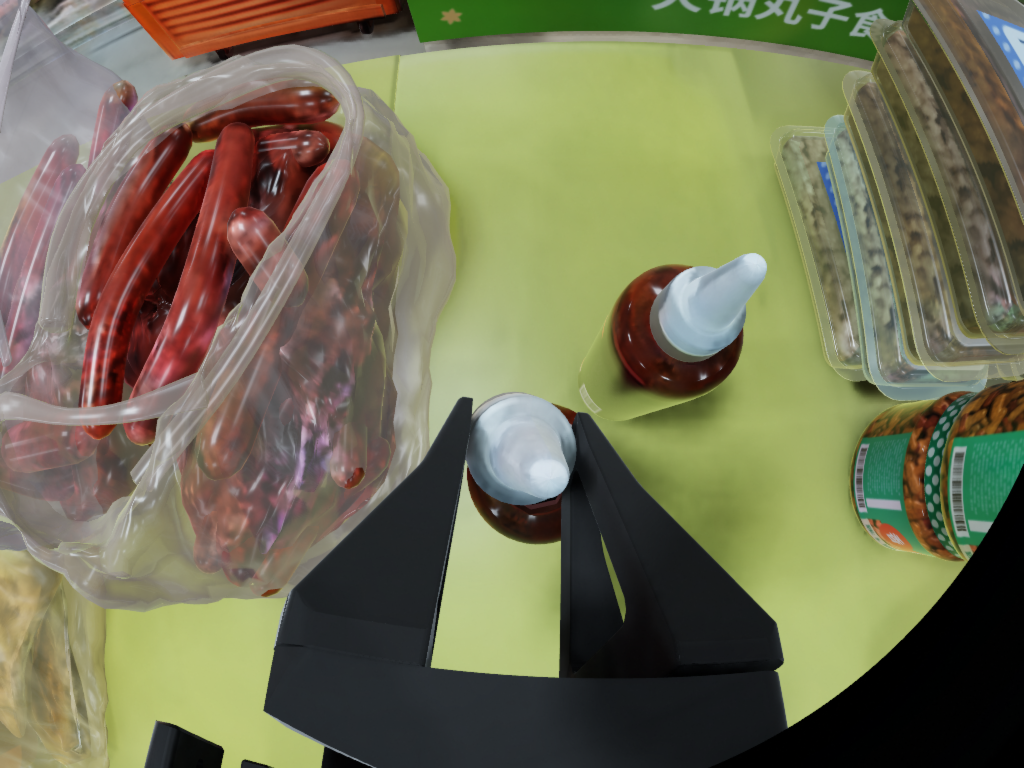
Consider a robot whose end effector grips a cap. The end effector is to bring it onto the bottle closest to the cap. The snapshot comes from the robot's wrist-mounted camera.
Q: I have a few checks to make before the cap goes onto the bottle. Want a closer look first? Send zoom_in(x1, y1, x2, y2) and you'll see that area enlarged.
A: zoom_in(370, 280, 630, 540)
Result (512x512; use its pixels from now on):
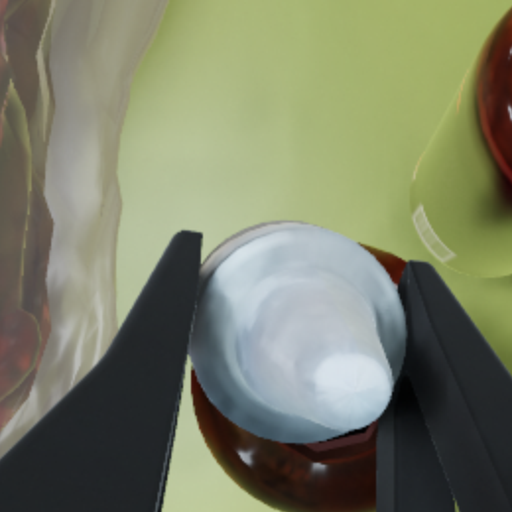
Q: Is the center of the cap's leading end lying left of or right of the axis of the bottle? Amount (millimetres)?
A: left, 6.2 mm
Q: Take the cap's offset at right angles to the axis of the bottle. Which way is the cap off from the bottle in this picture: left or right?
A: left
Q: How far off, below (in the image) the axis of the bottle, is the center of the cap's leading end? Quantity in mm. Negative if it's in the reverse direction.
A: -9.3
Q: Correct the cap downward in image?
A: Yes
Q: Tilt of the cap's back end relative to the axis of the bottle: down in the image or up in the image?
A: down
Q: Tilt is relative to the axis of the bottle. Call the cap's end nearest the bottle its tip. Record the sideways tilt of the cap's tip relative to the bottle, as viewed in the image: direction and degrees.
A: Left, 9°
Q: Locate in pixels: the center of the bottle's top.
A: (328, 385)
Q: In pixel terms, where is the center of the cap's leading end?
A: (283, 320)
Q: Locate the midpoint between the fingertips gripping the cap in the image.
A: (297, 277)
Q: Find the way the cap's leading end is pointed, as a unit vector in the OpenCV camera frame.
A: [-0.10, 0.00, 0.99]
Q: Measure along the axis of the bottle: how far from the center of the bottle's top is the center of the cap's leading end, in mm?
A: Can't tell exactly from nearly end-on: about 1 to 17 mm. A side view would help.
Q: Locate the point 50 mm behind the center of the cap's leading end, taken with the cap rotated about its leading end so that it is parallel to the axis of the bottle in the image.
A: (249, 296)
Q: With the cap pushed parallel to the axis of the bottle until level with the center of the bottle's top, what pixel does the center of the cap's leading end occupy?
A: (285, 322)
